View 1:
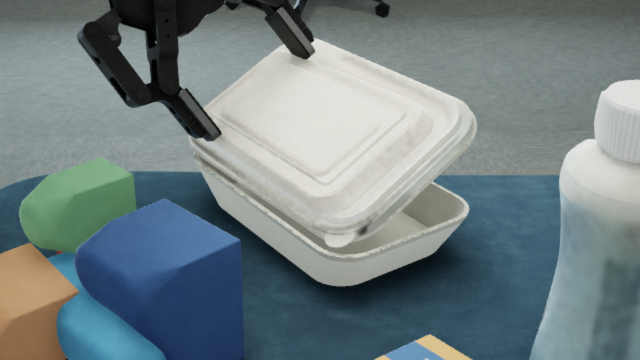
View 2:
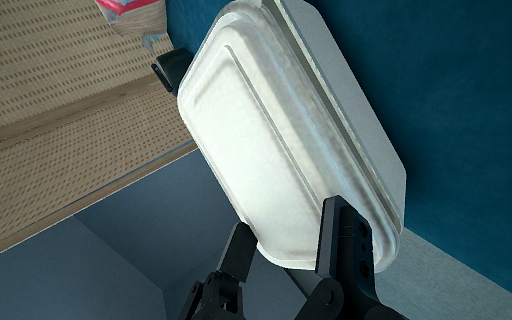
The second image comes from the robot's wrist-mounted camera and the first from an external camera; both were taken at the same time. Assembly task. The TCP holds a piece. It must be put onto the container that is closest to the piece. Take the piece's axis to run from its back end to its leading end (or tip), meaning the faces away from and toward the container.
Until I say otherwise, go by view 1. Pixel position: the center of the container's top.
[324, 178]

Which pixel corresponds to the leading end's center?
[323, 132]

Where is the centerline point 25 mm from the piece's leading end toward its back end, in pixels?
[309, 104]

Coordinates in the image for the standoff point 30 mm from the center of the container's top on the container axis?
[324, 136]

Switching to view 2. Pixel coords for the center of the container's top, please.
[290, 132]

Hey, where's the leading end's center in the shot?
[265, 159]

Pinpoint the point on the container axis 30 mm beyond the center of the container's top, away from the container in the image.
[260, 149]

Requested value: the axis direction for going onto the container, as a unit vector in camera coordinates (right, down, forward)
[0.82, -0.49, 0.31]

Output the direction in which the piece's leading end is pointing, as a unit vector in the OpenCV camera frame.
[0.62, -0.36, 0.70]

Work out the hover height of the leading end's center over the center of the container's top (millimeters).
29.0 mm

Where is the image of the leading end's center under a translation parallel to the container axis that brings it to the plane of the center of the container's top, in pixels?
[293, 142]

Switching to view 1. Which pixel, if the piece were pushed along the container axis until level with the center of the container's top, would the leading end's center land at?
[323, 172]

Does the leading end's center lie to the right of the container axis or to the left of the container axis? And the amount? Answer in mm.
Left, 0.9 mm

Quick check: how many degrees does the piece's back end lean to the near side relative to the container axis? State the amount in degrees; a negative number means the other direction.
18

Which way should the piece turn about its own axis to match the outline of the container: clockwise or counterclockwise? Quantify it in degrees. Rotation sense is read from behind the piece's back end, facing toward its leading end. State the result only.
Clockwise, 1°

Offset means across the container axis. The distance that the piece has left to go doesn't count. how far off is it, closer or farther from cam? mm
farther, 9.4 mm

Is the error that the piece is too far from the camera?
Yes

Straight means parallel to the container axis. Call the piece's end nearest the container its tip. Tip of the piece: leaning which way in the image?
Right

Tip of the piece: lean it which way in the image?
Left
